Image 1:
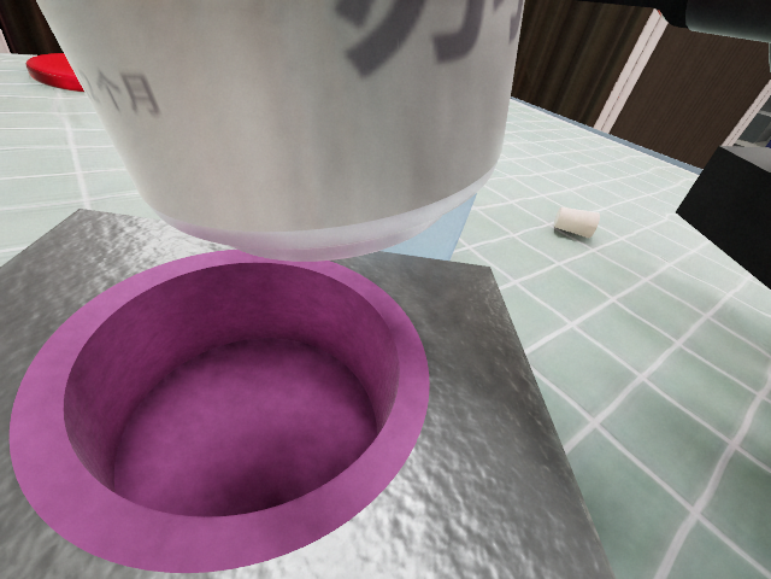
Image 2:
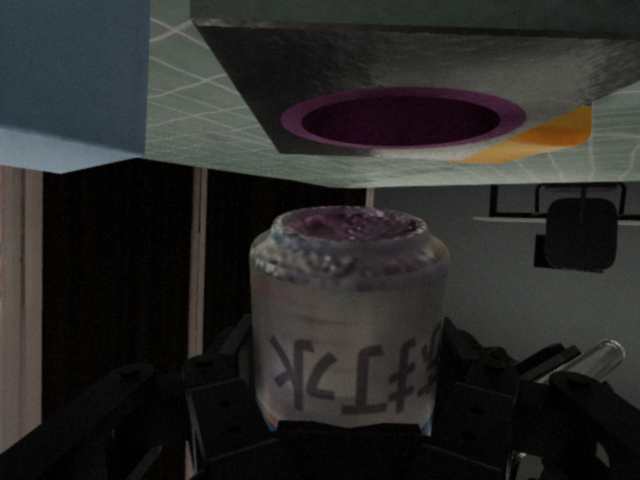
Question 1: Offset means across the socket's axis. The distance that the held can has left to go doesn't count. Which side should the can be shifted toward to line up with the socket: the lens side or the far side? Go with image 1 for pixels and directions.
the lens side

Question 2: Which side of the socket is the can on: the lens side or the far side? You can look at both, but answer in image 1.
the far side

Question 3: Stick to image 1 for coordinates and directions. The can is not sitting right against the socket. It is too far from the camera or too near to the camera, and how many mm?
Too far from the camera, by 14 mm.

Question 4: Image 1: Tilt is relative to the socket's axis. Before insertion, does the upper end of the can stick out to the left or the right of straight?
left

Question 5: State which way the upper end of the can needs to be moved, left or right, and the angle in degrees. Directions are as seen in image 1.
Right, 13 degrees

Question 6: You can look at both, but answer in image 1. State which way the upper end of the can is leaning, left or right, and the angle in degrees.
Left, 13 degrees

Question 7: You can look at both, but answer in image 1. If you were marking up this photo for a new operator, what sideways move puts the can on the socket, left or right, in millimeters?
Left, 16 mm

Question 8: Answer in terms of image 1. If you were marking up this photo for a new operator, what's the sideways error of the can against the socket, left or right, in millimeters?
Right, 16 mm
